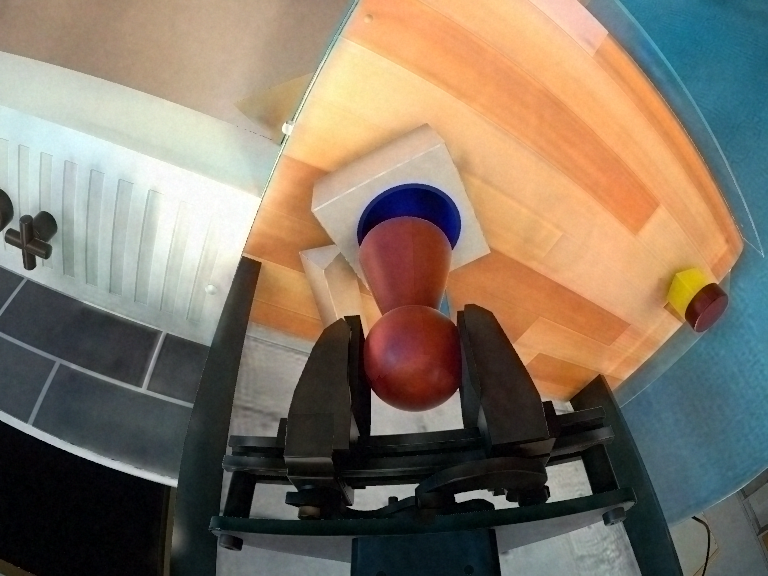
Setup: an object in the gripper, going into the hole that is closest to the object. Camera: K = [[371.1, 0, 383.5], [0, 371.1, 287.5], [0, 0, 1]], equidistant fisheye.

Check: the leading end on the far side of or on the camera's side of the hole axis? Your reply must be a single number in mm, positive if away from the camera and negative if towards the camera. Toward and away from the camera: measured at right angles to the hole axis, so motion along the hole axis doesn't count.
+4.8
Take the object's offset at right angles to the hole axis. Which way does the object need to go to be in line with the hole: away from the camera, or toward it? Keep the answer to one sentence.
It needs to go toward the camera.
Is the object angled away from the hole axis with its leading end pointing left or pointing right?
Right
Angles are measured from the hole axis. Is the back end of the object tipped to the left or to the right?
left
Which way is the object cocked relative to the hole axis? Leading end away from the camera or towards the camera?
Away
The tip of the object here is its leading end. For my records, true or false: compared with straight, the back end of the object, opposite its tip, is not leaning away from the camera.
True
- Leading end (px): (405, 257)
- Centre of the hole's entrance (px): (410, 232)
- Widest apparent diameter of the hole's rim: 96 px
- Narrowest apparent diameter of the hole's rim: 81 px
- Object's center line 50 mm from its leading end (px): (412, 344)
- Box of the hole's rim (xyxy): [362, 188, 456, 270]
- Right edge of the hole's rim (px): (455, 217)
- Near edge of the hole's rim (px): (396, 190)
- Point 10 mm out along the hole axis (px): (414, 244)
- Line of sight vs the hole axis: 32°
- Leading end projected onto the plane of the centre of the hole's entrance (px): (401, 244)
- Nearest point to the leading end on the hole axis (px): (414, 244)
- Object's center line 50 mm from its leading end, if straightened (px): (431, 346)
